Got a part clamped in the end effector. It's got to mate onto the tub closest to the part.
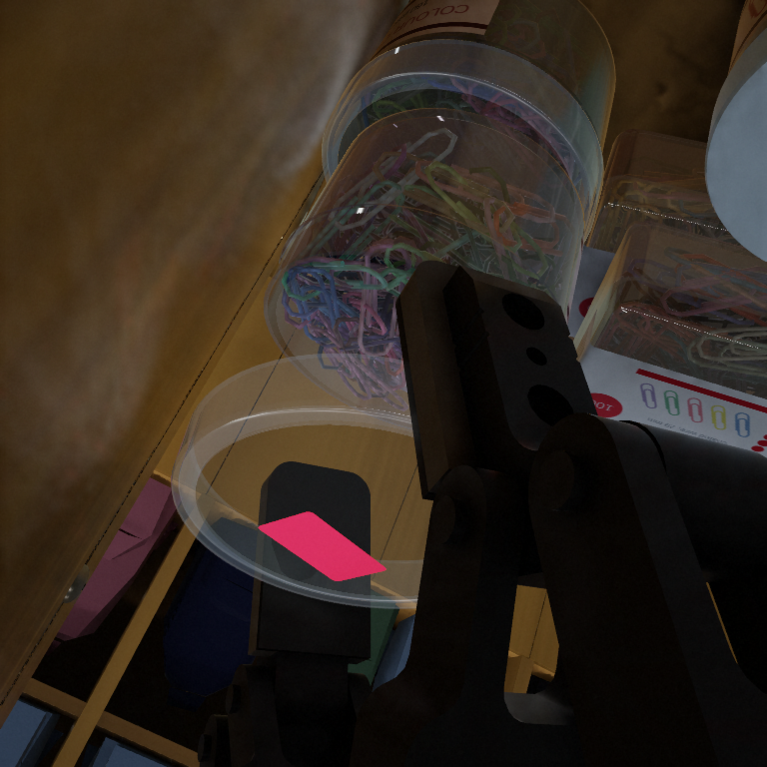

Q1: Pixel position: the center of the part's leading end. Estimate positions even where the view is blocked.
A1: (365, 475)

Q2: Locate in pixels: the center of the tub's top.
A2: (401, 357)

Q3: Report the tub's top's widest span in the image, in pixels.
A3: 275 px

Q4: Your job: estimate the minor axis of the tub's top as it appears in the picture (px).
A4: 145 px

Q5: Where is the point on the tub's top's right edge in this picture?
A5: (528, 407)

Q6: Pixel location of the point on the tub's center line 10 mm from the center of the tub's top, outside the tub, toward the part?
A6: (384, 400)

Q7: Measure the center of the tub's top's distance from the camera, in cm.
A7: 14.8 cm

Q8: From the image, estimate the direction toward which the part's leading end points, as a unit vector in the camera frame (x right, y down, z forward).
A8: [0.11, -0.75, 0.65]

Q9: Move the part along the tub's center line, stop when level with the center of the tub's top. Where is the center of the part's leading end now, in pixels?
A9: (416, 343)

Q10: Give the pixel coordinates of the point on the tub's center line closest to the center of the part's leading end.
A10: (351, 485)

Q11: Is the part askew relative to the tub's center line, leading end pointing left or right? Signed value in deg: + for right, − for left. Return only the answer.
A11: -10

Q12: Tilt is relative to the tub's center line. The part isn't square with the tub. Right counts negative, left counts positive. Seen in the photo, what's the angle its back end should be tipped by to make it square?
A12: 10°

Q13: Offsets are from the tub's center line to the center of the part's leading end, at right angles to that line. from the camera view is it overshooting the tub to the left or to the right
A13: to the right

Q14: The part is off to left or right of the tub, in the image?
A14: Right

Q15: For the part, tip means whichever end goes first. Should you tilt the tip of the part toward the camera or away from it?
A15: toward

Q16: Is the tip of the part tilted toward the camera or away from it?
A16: away

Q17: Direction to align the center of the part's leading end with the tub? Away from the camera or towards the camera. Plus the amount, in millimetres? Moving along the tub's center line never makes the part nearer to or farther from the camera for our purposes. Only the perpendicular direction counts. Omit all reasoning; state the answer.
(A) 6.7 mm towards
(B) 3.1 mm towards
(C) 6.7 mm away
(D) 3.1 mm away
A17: C

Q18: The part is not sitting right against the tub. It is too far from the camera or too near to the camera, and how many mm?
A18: Too near to the camera, by 6.7 mm.

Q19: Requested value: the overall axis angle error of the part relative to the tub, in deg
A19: 15°
